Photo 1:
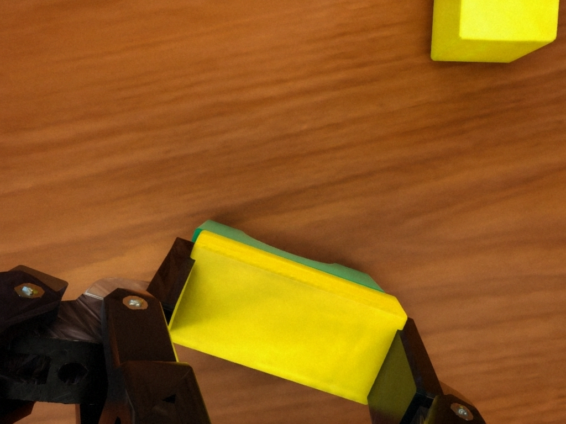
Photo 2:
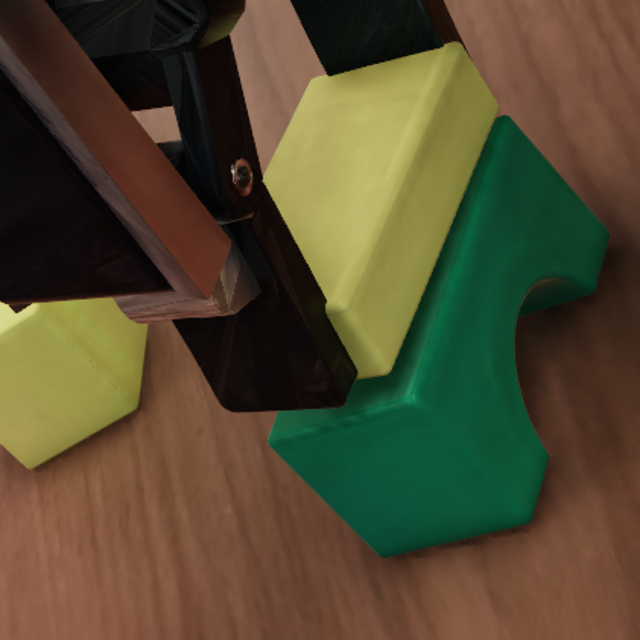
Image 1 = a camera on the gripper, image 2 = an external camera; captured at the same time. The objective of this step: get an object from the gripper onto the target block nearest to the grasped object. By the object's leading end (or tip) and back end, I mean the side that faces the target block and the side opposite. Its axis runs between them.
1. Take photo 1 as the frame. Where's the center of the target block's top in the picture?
[276, 305]

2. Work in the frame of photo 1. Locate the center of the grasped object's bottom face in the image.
[284, 306]

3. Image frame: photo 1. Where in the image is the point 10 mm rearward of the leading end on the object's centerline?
[285, 321]

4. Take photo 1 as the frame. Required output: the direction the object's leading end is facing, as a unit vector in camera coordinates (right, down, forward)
[-0.03, -0.22, 0.98]

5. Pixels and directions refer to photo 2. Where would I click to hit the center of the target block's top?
[388, 272]

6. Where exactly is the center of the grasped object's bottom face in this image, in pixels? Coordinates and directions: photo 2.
[371, 251]

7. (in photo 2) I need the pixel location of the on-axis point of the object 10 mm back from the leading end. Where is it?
[339, 204]

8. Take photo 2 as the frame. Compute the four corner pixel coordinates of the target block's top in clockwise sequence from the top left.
[365, 163], [509, 108], [415, 399], [261, 445]

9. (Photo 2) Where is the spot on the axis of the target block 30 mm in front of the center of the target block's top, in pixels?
[267, 143]

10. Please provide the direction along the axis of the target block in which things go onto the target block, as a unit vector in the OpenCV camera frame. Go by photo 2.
[0.65, 0.65, 0.40]

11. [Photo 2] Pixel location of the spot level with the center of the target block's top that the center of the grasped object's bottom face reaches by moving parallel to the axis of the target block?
[384, 266]

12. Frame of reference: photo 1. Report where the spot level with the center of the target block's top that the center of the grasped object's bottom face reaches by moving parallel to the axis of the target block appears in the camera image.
[283, 304]

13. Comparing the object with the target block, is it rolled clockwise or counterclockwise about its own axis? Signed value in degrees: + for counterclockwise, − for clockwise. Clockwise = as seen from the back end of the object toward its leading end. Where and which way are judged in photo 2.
-1

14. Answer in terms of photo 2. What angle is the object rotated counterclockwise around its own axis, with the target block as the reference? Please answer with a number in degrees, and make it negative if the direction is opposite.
-1

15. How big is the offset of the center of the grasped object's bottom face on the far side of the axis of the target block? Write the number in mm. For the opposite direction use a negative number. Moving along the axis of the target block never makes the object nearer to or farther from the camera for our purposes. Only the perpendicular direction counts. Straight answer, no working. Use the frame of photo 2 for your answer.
2.4

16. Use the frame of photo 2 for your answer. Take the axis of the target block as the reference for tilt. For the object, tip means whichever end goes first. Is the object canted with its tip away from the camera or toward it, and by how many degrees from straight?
Tip away from the camera, 3°

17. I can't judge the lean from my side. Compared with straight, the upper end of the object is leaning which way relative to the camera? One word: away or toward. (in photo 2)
toward

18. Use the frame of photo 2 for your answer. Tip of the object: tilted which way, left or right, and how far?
8° to the left

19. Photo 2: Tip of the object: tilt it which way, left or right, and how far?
8° to the right
